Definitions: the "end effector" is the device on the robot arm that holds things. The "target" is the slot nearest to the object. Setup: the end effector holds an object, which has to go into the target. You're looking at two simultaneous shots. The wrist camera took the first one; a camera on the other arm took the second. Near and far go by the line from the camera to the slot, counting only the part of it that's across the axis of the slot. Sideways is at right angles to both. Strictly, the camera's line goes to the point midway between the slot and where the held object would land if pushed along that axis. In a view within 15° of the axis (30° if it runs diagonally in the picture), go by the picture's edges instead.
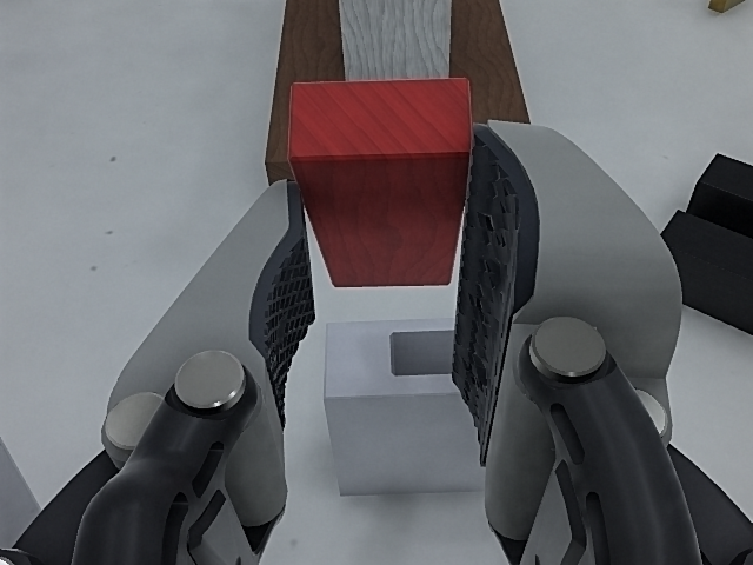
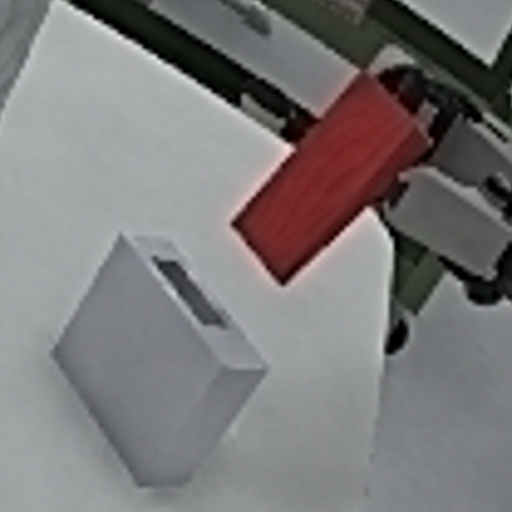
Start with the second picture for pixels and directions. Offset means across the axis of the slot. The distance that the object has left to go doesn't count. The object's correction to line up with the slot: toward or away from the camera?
Away
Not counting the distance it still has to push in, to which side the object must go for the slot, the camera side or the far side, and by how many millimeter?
To the far side, 9.4 mm.
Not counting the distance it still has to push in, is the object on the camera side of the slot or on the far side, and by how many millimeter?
On the camera side, 9.4 mm.
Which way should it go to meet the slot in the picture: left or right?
Left
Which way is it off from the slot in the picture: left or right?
Right
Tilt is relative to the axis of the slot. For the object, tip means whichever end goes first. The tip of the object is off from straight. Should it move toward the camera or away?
away
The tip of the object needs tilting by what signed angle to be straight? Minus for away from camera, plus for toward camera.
-17.4°
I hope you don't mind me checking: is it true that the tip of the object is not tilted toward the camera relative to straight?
No
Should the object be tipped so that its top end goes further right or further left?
left
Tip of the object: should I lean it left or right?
Right.
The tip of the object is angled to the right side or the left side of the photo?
It is angled to the left side.
